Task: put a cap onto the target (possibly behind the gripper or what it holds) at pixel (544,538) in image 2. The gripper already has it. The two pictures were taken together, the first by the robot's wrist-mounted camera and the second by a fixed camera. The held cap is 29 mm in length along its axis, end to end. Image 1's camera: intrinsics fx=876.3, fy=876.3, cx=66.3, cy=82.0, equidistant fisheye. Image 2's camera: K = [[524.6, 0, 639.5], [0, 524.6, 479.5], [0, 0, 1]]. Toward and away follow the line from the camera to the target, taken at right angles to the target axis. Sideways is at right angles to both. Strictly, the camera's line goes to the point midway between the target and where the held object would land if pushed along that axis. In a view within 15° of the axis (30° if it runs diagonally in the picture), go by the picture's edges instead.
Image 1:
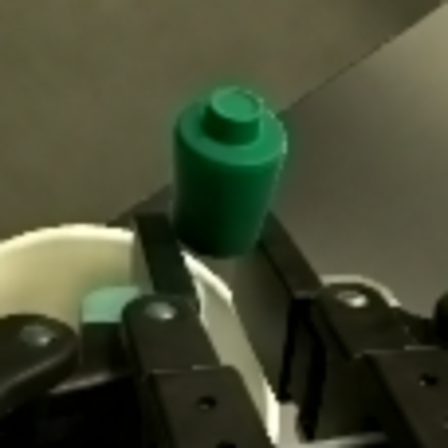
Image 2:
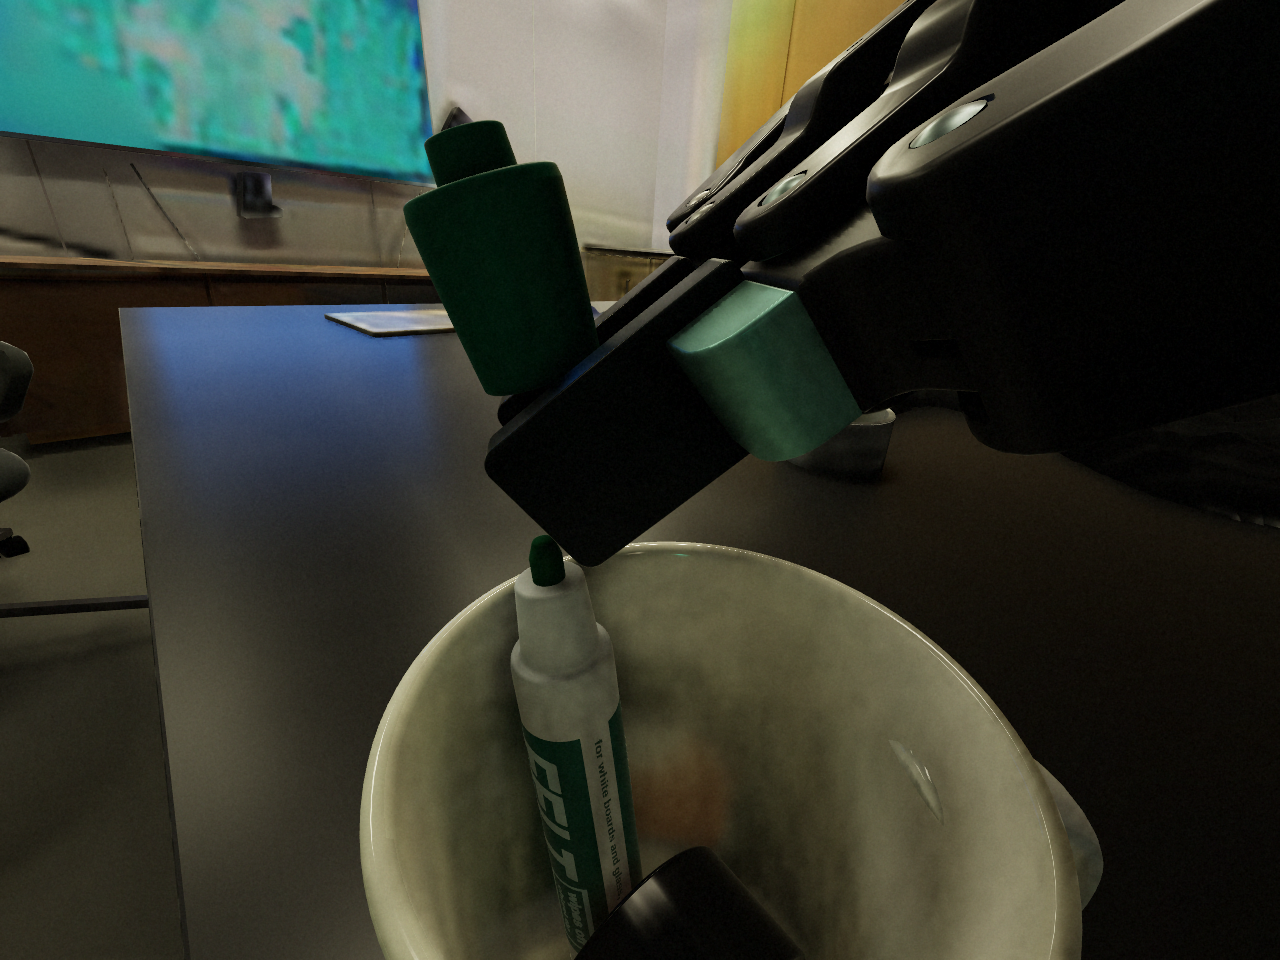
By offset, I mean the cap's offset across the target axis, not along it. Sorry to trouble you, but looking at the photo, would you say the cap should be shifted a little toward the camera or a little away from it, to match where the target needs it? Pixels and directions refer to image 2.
toward
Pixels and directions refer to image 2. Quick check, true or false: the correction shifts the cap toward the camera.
True
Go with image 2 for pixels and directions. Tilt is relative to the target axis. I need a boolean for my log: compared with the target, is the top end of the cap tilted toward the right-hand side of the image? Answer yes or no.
no
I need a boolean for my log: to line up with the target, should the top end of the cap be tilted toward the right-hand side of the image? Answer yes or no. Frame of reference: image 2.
yes
